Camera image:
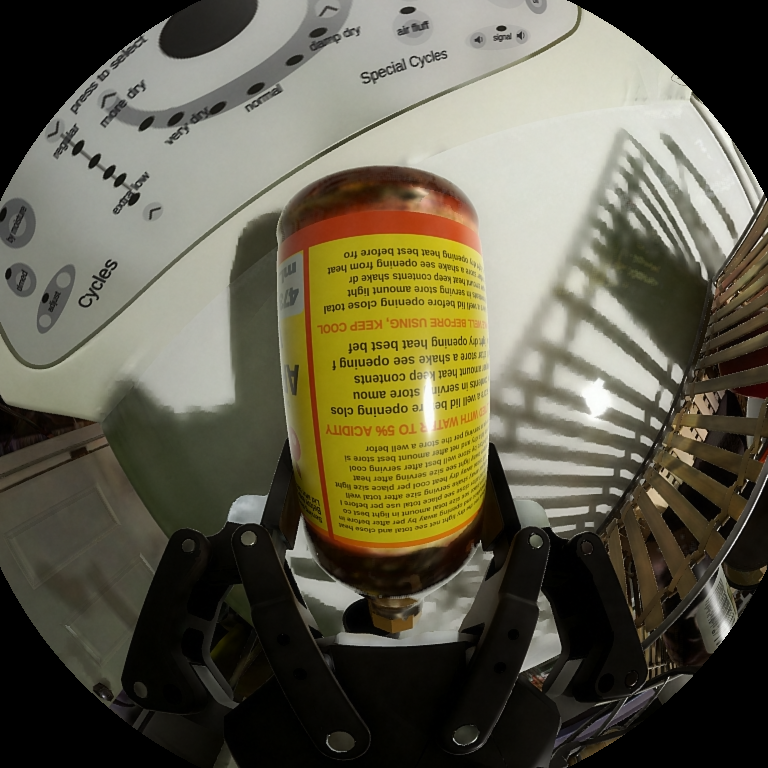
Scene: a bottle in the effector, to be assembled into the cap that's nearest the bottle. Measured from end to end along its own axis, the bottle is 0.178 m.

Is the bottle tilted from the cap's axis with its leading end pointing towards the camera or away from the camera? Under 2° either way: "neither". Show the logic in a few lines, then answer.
If it were straight, the bottle would be seen about 37° from end-on
It's seen about 38° from end-on
Its tail end leans 38 - 37 = 1° away from the camera, so its leading end points towards the camera
=> neither

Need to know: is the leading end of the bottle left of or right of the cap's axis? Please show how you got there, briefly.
Leading end at (395, 614), cap at (371, 616)
Gap along the axis ≈ 6.8 mm
Pushed straight in, it lands at (396, 621)
Its miss has a component of 24.0 px right
Scale that way ≈ 1.95 px/mm
Offset = 24.0 / 1.95 = 12.3 mm
=> Right

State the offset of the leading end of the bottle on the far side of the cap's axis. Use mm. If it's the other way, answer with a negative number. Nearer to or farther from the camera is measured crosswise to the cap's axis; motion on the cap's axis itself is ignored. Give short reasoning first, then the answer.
Leading end at (395, 614), cap at (371, 616)
Gap along the axis ≈ 6.8 mm
Pushed straight in, it lands at (396, 621)
Its miss has a component of 7.2 px towards the camera
Scale that way ≈ 1.42 px/mm
Offset = 7.2 / 1.42 = 5.1 mm
=> -5.1

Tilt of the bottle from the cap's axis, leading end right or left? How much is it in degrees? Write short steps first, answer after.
Leading end at (395, 614)
50 mm back along its center line: (391, 542)
If it were straight, that would be at (389, 543)
The difference has a component of 2.0 px right
At about 2.47 px/mm, that's 2.0 / 2.47 = 0.8 mm
Its tail end leans asin(0.8 / 50) = 1° that way, so its leading end points left
=> Left, 1°
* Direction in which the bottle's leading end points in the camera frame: [0.05, 0.99, 0.13]
